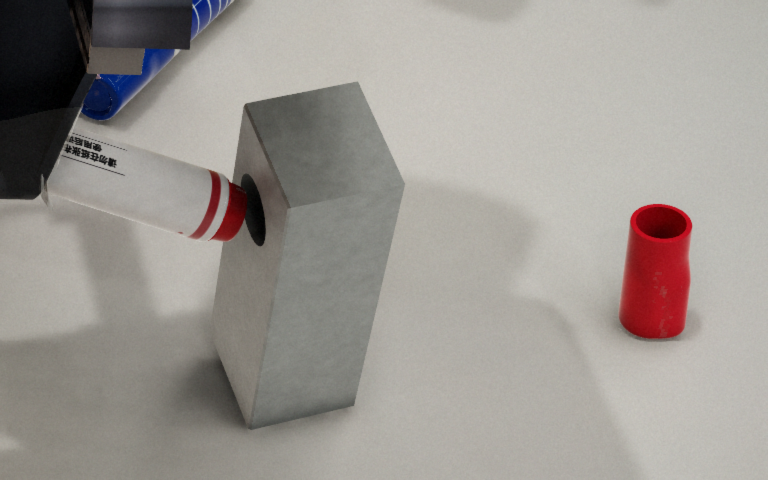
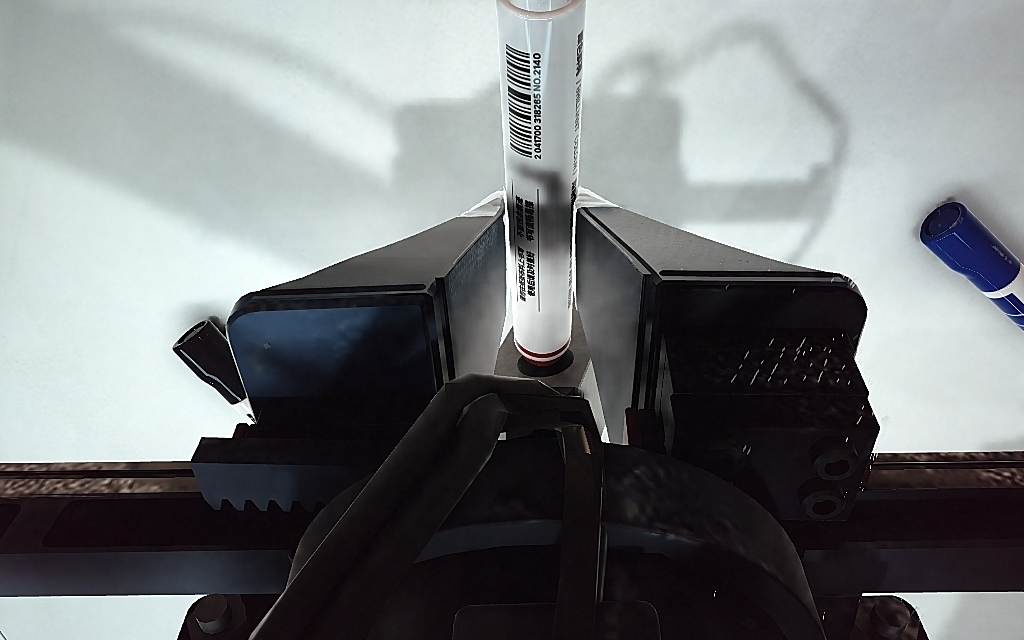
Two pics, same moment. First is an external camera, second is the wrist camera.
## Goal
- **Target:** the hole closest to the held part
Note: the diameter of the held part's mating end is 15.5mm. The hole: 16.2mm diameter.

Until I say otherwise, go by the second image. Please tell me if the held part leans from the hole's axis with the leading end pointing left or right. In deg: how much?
5° left
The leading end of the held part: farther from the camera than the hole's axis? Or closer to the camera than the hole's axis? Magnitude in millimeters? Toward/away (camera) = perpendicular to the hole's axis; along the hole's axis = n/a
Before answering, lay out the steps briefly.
The second image: leading end at (542, 348), hole at (545, 360)
The first image: leading end at (235, 214), hole at (253, 209)
Let g be the gap along the axis, d the offset away from the second image's camera, and s the offset to the right in the second image
s ≈ -0.2 mm
In the second image it looks 3.5 mm out along the axis: 0.84 g + 0.54 d = 3.5
In the first image it looks 0.1 mm across the axis (down is positive): 0.84 d - 0.54 s = 0.1
Solving: g = 4.2 mm, d = 0.0 mm
Final answer: 0.0 mm
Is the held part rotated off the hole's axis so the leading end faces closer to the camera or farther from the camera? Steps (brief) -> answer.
If it were straight, the held part would be seen about 59° from end-on
It's seen about 30° from end-on
Its rear end leans 59 - 30 = 29° closer to the camera, so its leading end points farther from the camera
Final answer: farther
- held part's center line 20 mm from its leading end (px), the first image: (153, 188)
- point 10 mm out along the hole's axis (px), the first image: (209, 219)
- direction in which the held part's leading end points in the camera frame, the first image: [0.85, 0.27, 0.45]
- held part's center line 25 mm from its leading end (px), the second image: (541, 298)
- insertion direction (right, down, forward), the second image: [0.18, 0.86, 0.48]
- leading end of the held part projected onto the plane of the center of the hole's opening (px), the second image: (544, 361)
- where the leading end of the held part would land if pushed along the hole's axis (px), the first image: (253, 210)
